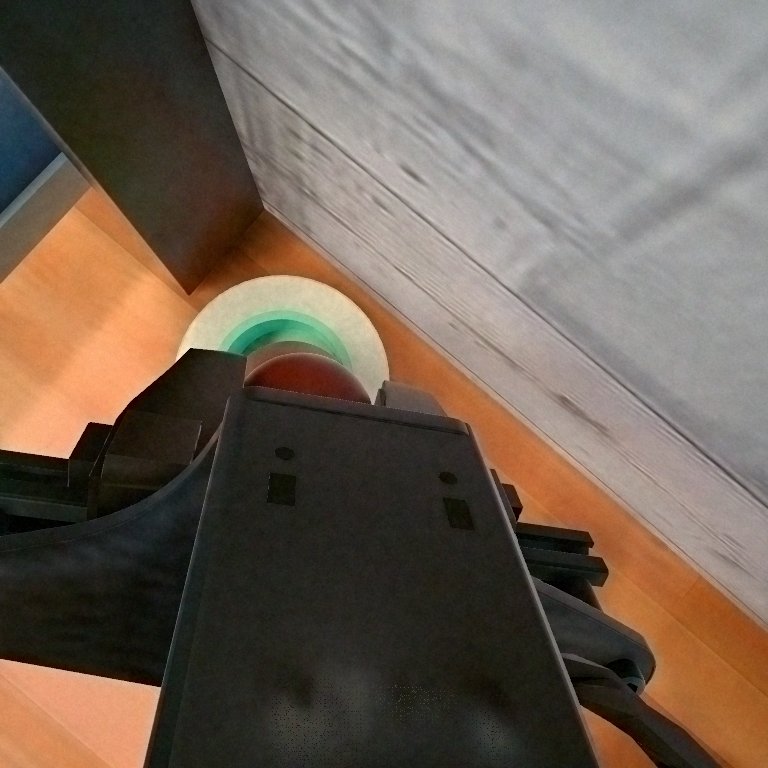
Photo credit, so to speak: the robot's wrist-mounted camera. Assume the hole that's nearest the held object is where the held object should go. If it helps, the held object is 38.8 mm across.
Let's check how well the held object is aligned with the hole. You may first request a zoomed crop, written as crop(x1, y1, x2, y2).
crop(120, 230, 470, 580)
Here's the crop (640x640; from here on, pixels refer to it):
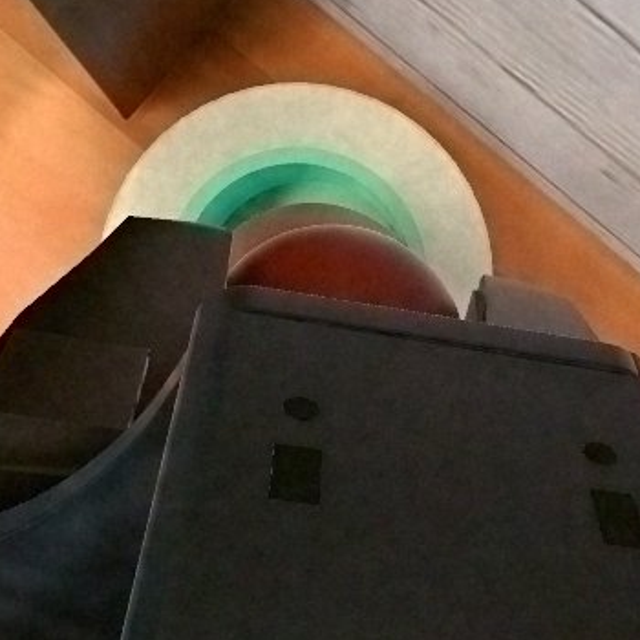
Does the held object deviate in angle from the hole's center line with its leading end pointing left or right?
Left
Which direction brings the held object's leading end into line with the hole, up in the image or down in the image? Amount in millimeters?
Up, 9.0 mm
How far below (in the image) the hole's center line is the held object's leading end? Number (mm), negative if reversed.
+9.0
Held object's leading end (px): (312, 323)
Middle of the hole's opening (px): (296, 276)
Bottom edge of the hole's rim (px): (295, 391)
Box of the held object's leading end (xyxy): [188, 203, 431, 443]
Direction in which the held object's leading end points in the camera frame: [-0.18, -0.04, 0.98]
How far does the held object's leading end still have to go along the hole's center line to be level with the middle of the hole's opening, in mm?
Can't tell exactly from nearly end-on: probably 9 to 32 mm. A side view would settle it.
